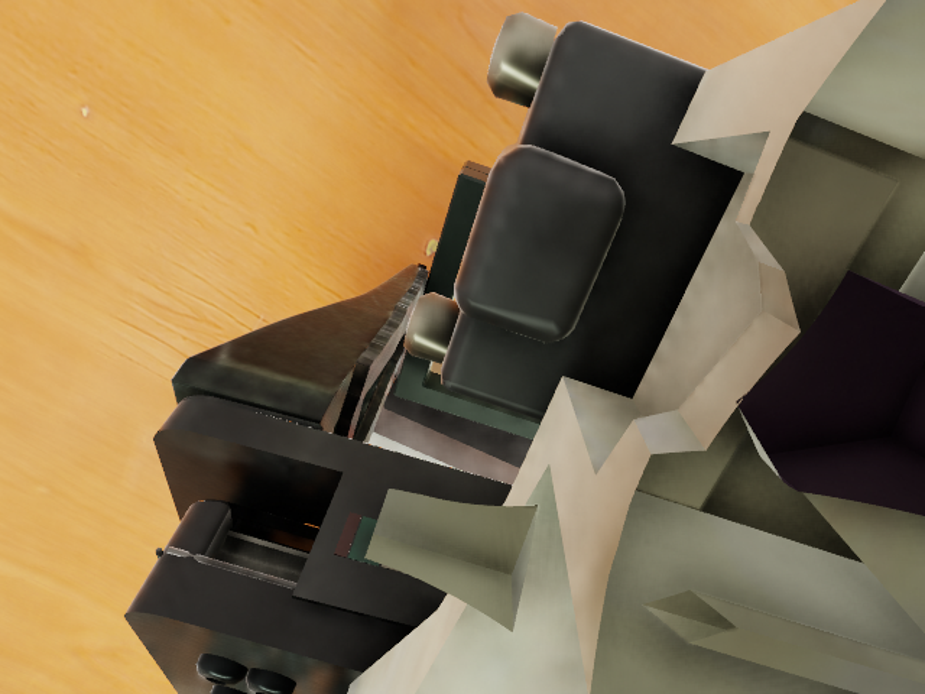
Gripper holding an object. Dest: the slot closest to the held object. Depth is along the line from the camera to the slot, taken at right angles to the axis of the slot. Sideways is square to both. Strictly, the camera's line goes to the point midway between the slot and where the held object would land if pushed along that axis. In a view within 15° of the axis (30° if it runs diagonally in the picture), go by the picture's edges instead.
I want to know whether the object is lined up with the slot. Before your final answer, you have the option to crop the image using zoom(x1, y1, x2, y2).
zoom(320, 310, 680, 670)
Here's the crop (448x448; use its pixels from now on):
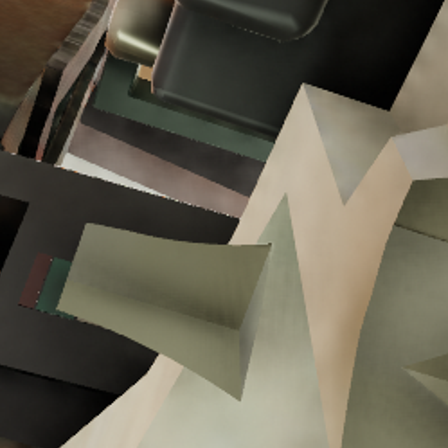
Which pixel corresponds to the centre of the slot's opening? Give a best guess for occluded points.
(210, 155)
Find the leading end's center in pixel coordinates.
(228, 133)
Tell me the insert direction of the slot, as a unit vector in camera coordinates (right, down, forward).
[-0.40, 0.62, 0.67]
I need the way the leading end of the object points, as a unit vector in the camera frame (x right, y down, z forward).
[-0.29, 0.78, 0.56]
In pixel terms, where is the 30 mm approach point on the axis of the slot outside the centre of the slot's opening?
(266, 90)
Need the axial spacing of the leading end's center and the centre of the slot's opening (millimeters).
11.4
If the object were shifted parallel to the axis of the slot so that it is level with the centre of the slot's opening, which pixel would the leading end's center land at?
(209, 156)
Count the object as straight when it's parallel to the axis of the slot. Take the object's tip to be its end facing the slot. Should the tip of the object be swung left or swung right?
It should be swung left.
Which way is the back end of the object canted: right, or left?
It's canted left.
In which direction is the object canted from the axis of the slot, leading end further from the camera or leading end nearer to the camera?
nearer
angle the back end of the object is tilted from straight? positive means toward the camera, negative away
-5°
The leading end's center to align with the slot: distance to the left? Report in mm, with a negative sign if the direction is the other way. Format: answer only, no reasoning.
-0.1
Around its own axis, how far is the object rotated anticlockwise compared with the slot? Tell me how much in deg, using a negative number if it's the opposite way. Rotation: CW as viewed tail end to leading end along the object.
1
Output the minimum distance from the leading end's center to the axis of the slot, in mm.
0.6
